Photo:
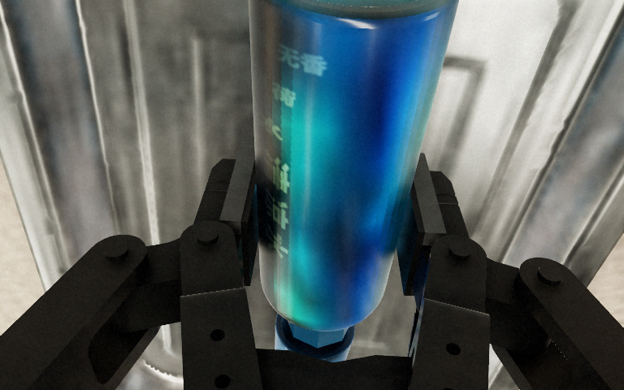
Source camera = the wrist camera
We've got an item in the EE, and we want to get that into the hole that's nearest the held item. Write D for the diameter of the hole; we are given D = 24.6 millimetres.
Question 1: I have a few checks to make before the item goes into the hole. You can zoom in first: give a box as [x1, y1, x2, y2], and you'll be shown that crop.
[160, 70, 480, 390]
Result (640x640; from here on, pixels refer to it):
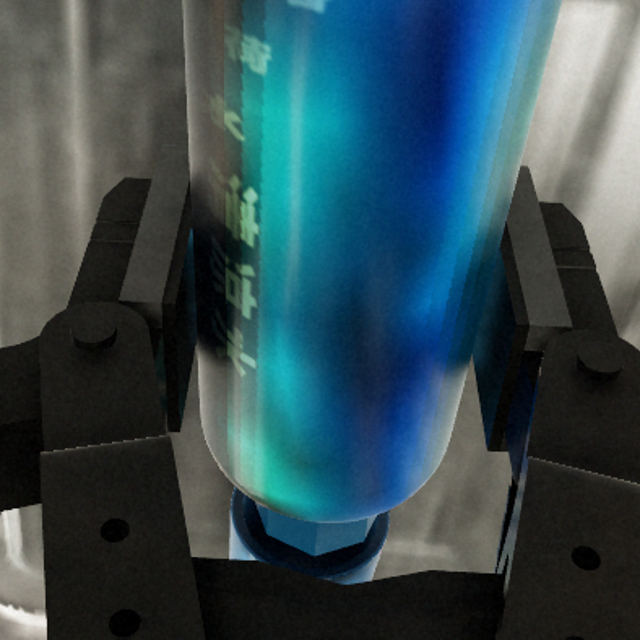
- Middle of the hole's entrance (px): [310, 509]
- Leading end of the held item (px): [317, 495]
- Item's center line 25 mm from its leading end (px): [326, 412]
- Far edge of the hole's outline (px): [320, 456]
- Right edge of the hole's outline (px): [378, 522]
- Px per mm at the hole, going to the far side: 4.5
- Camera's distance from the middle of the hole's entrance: 19.5 cm
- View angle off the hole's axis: 37°
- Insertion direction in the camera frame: [-0.11, 0.77, 0.63]
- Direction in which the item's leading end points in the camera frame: [-0.05, 0.70, 0.72]
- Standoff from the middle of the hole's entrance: 6 mm
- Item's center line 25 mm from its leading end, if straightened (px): [335, 398]
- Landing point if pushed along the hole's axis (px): [313, 517]

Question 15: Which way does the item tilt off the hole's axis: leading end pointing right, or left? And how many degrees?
2° right

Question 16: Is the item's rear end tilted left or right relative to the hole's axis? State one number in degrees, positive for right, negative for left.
-2

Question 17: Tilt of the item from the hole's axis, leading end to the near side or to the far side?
Far side

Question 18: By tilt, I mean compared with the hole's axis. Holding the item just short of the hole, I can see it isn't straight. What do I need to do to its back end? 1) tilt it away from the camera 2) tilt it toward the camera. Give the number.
1

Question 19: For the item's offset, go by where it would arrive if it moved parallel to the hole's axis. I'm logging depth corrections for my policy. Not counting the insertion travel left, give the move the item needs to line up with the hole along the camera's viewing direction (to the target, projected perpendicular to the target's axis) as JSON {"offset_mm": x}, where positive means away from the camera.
{"offset_mm": 2}
